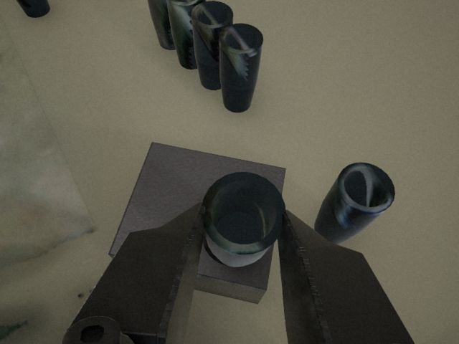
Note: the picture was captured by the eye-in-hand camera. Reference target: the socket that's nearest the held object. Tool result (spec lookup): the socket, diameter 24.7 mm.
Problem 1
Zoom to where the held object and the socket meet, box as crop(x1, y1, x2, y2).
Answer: crop(140, 140, 310, 310)
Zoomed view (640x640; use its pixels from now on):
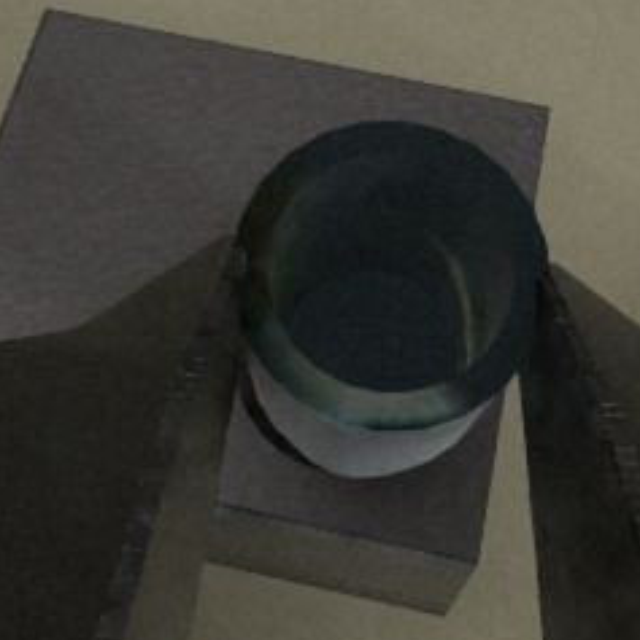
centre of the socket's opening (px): (345, 362)
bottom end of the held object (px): (360, 391)
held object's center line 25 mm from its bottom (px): (372, 344)
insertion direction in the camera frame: [-0.02, 0.48, 0.88]
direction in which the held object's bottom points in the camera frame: [-0.03, 0.37, 0.93]
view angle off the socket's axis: 18.3 degrees
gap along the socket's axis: 1.3 mm
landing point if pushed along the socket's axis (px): (360, 394)
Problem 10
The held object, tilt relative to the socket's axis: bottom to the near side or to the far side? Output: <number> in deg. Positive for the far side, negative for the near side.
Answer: 7.1
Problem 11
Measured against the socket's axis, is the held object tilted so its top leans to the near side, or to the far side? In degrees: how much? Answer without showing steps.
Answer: 7.1 degrees to the near side
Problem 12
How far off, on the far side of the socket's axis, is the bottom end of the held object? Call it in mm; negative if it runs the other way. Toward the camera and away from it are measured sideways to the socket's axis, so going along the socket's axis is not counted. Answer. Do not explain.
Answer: -3.5
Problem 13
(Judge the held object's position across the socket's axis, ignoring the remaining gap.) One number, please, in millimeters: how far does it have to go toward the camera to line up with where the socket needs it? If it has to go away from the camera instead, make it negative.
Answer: -3.5 mm
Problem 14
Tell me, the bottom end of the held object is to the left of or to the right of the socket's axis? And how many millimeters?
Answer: 2.1 mm right
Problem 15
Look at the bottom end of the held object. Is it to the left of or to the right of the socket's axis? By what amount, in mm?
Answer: 2.1 mm right
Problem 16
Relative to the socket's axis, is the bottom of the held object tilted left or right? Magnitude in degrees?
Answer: 1.0 degrees left
